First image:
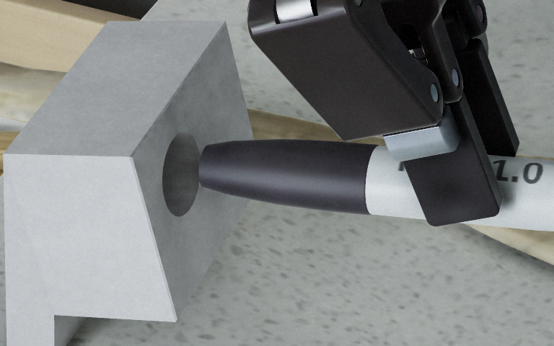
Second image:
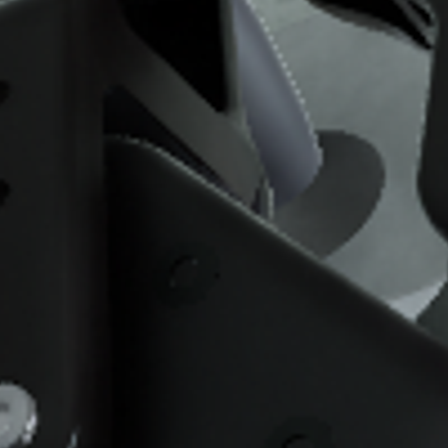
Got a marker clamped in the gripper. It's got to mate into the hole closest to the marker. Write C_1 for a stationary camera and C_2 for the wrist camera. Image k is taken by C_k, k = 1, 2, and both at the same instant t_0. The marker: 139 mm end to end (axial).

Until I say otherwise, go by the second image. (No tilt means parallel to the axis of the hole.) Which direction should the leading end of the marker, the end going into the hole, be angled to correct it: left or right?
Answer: left
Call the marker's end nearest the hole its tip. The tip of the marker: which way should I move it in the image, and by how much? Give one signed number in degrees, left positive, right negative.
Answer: 2°
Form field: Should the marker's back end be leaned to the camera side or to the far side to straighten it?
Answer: The back end should be leaned 7° to the camera side.
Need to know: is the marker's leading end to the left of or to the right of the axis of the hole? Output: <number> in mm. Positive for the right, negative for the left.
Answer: 0
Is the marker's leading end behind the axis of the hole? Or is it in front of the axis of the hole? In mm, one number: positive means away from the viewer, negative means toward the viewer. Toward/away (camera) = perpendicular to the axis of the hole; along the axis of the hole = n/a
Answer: -4
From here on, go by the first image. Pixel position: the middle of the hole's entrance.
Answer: (181, 173)
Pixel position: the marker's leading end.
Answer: (205, 166)
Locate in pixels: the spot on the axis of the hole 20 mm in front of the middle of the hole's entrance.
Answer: (243, 175)
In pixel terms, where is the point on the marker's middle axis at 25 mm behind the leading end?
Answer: (286, 172)
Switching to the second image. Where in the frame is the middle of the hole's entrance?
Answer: (292, 202)
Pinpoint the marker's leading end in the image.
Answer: (276, 179)
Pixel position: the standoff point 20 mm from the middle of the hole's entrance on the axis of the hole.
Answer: (228, 111)
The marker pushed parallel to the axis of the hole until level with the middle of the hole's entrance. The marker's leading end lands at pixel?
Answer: (305, 220)
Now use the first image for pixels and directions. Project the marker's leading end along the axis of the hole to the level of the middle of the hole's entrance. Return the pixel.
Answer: (176, 165)
